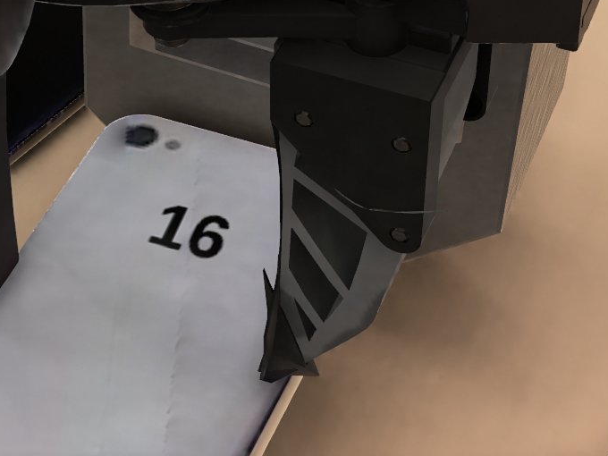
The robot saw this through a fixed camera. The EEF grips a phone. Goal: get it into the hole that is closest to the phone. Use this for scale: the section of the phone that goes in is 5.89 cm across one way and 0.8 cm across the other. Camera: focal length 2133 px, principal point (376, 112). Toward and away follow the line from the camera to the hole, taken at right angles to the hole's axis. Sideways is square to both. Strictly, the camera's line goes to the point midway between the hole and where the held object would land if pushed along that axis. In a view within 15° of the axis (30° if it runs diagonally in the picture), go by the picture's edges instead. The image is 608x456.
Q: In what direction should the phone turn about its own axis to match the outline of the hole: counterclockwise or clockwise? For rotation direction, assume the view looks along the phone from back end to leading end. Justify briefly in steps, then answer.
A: Across its leading end, its midline runs from (138, 123) to (374, 189)
Matched to the hole, that would run from (138, 119) to (374, 193)
So it's rolled about 3° counterclockwise
Answer: Clockwise

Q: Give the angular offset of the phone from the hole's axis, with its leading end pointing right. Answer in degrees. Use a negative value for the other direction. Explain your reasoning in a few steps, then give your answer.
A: Leading end at (254, 155)
50 mm back along its center line: (151, 328)
If it were straight, that would be at (154, 331)
The difference has a component of 3.6 px left
At about 5.44 px/mm, that's 3.6 / 5.44 = 0.7 mm
Its back end leans asin(0.7 / 50) = 1° that way, so its leading end points right
Answer: 1

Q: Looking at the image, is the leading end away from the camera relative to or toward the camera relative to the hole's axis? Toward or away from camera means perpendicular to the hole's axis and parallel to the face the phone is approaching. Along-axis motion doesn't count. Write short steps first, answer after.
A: Leading end at (254, 155), hole at (293, 75)
Gap along the axis ≈ 9.2 mm
Pushed straight in, it lands at (271, 126)
Its miss has a component of 56.0 px away from the camera
Scale that way ≈ 3.44 px/mm
Offset = 56.0 / 3.44 = 16.3 mm
Answer: Away

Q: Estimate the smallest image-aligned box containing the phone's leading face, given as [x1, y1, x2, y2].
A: [137, 108, 375, 203]

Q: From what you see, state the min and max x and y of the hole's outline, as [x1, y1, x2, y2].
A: [154, 17, 438, 133]

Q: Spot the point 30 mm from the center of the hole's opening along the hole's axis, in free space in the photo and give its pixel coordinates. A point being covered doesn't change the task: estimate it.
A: (236, 173)

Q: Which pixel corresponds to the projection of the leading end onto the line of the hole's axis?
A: (277, 104)
